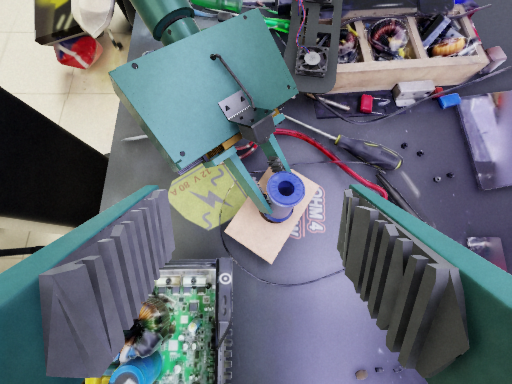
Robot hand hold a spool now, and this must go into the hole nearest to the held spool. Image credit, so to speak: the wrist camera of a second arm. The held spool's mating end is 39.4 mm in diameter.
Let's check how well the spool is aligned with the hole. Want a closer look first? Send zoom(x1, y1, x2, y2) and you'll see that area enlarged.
zoom(210, 150, 310, 250)
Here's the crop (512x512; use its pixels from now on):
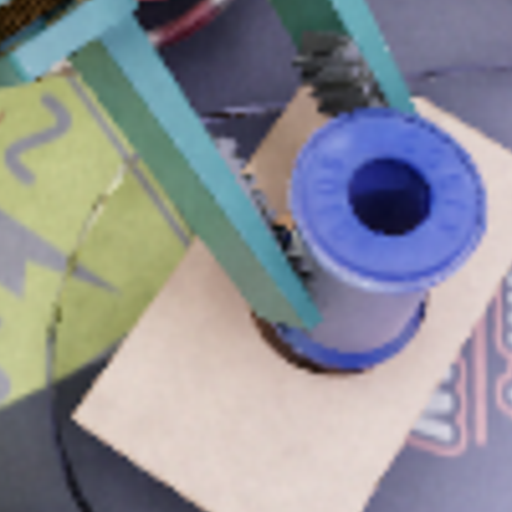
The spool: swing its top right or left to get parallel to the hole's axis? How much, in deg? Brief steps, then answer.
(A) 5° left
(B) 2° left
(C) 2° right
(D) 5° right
Leading end at (344, 290)
50 mm back along its center line: (389, 203)
If it were straight, that would be at (368, 238)
The difference has a component of 23.1 px right
At about 5.02 px/mm, that's 23.1 / 5.02 = 4.6 mm
Its top leans asin(4.6 / 50) = 5° that way, so its leading end points left
So: A
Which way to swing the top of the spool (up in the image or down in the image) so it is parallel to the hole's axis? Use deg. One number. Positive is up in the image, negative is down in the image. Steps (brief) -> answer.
Leading end at (344, 290)
50 mm back along its center line: (389, 203)
If it were straight, that would be at (368, 238)
The difference has a component of 36.9 px up in the image
At about 4.85 px/mm, that's 36.9 / 4.85 = 7.6 mm
Its top leans asin(7.6 / 50) = 9° that way, so its leading end points down in the image
So: -9
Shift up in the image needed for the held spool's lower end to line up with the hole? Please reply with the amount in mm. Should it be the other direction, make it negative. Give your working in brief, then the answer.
Leading end at (344, 290), hole at (334, 286)
Gap along the axis ≈ 4.4 mm
Pushed straight in, it lands at (343, 294)
Its miss has a component of 7.3 px down in the image
Scale that way ≈ 4.04 px/mm
Offset = 7.3 / 4.04 = 1.8 mm
So: 1.8
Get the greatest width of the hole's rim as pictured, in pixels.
179 px
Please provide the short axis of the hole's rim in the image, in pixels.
173 px
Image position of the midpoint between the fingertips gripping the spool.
(356, 255)
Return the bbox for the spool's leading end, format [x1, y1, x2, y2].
[264, 215, 425, 369]
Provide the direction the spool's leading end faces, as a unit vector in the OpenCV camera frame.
[-0.09, 0.41, 0.91]
